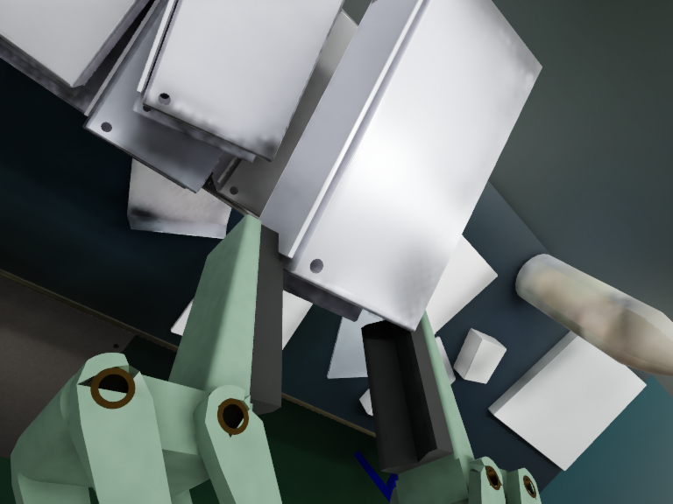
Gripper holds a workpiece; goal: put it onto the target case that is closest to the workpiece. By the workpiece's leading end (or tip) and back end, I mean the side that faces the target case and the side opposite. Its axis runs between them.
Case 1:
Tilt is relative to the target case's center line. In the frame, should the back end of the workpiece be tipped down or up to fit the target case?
down
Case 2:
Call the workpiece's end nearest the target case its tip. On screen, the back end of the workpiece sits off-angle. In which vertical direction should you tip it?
Down
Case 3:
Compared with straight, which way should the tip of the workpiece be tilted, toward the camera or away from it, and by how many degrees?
Away from the camera, 4°
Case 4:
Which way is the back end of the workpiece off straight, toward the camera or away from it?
Away from the camera, by 4°.
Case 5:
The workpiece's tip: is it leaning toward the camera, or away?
toward
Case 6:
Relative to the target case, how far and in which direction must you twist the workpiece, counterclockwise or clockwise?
Twist it 3° clockwise.
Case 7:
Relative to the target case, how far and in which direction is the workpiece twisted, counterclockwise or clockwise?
It's twisted 3° counterclockwise.
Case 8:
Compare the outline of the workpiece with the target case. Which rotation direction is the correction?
Clockwise
